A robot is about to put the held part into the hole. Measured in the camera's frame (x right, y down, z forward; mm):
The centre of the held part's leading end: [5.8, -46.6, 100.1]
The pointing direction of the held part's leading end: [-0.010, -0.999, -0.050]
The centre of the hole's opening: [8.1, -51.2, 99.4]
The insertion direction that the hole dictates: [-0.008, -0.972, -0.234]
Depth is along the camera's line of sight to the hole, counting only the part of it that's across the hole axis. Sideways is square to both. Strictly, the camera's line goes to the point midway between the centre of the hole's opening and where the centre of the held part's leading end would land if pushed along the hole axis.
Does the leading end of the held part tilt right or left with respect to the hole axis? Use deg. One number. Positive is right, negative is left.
-1
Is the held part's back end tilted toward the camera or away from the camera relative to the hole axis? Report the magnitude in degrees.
11 degrees toward
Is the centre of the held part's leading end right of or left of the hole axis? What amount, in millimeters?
2.3 mm left
